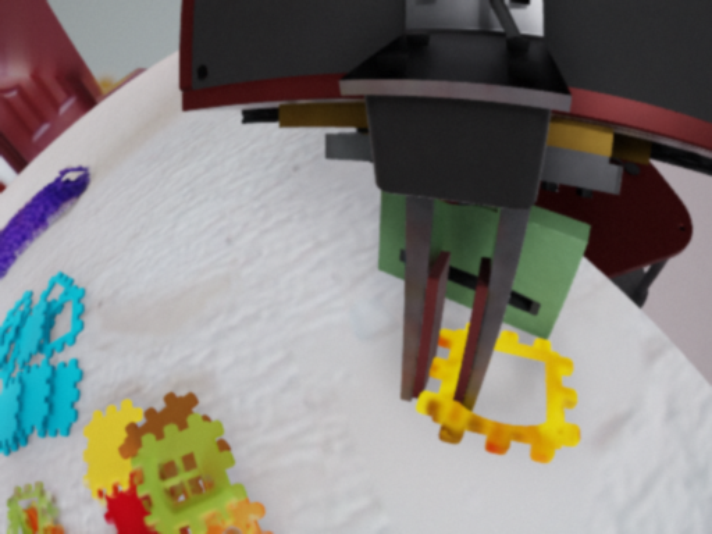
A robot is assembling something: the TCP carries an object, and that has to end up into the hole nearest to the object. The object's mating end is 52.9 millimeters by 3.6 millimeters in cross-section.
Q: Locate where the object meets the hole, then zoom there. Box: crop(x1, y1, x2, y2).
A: crop(332, 154, 712, 534)
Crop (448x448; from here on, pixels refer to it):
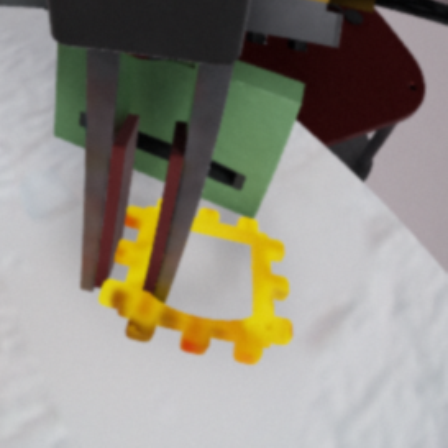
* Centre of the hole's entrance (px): (158, 148)
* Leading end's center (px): (208, 211)
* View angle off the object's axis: 39°
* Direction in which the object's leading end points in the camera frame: [0.35, -0.49, 0.80]
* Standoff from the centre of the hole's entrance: 6 mm
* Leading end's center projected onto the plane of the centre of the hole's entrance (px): (213, 199)
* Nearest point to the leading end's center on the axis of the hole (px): (151, 157)

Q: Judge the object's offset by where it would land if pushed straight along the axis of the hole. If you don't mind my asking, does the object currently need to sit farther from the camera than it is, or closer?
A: closer

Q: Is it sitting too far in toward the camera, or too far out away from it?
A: Too far out away from it

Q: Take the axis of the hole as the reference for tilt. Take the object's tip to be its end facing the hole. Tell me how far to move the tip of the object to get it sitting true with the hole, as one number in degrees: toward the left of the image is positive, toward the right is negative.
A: -15°

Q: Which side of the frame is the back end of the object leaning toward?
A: Right

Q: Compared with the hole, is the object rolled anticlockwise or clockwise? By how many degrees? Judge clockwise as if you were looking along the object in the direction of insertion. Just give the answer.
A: 0°

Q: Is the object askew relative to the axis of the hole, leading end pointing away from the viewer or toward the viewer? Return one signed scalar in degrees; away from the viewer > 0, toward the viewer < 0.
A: 7

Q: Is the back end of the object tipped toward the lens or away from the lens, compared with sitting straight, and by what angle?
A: Toward the lens, 7°
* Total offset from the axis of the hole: 26 mm
